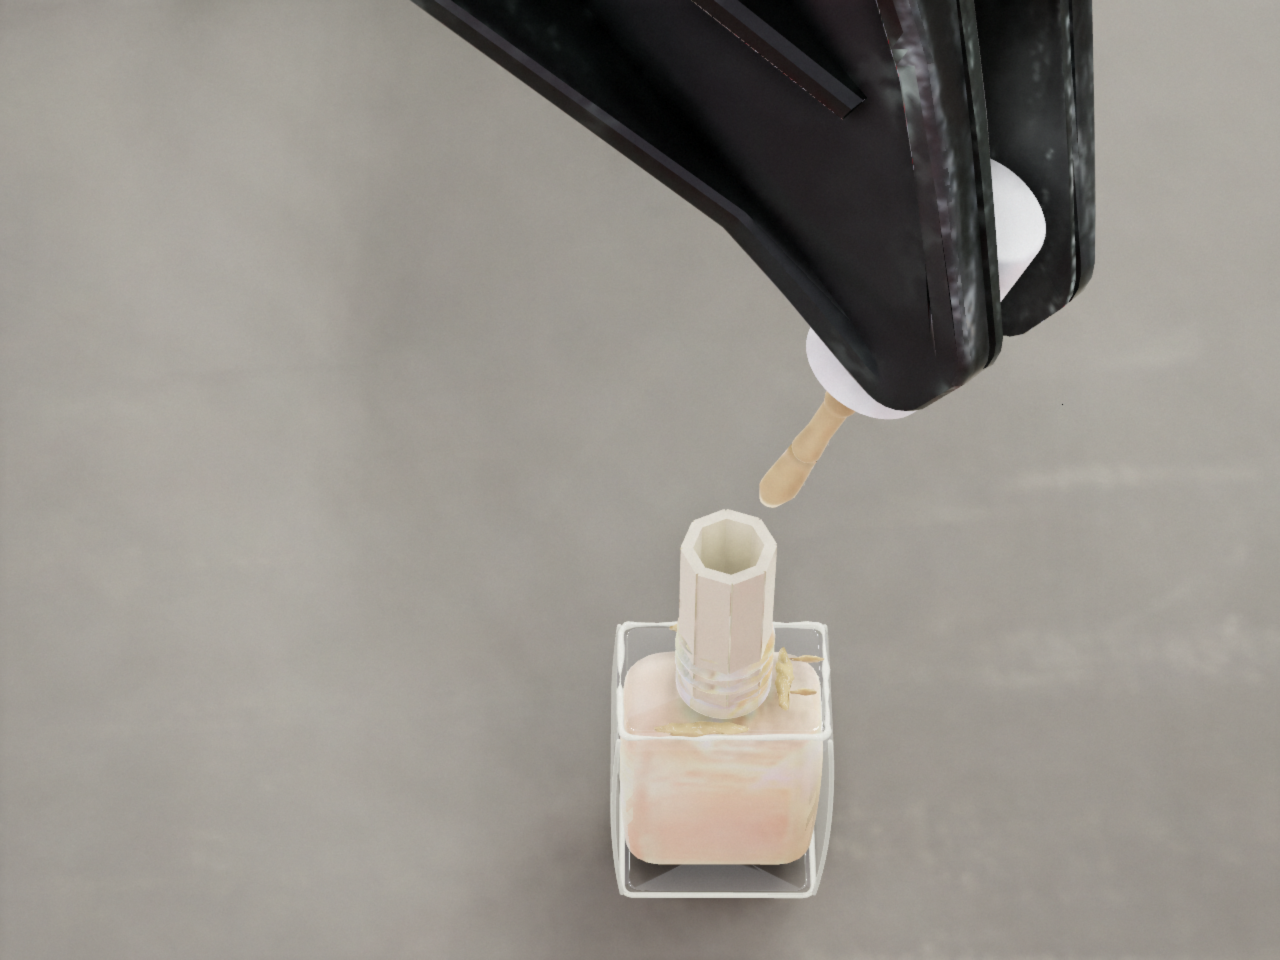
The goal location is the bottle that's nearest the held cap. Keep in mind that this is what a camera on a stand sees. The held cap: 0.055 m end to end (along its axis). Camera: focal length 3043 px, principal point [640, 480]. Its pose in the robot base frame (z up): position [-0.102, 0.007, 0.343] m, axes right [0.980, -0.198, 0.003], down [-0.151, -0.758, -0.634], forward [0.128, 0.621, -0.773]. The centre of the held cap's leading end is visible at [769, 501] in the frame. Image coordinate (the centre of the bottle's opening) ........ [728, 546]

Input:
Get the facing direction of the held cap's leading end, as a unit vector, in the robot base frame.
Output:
[-0.35, 0.11, -0.93]
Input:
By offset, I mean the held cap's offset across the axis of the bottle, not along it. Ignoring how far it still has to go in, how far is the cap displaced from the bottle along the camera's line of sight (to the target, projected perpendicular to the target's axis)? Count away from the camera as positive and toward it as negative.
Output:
+4 mm
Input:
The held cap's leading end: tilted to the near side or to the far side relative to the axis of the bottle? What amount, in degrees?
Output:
1° to the far side
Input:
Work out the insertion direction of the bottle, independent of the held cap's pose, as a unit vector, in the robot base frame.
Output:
[0.00, 0.00, -1.00]
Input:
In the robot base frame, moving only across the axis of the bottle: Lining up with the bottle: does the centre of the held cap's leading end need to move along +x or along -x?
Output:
-x
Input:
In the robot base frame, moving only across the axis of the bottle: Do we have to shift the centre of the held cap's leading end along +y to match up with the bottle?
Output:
no
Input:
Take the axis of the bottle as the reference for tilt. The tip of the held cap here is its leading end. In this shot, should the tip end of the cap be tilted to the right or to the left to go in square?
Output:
It should be tilted to the right.
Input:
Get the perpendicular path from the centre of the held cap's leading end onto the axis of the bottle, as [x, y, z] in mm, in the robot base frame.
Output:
[-5.3, -2.6, 0.0]
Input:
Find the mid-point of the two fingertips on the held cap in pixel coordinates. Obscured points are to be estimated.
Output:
[1041, 301]
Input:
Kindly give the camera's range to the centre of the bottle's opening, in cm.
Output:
35.5 cm
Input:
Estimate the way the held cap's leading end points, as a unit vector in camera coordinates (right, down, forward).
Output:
[-0.37, 0.56, 0.74]
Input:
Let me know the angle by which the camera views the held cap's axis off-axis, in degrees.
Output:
43
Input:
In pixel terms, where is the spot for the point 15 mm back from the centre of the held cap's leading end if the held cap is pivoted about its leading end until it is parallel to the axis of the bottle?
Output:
[773, 417]
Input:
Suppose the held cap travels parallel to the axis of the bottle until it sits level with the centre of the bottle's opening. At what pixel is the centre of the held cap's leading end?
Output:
[767, 522]
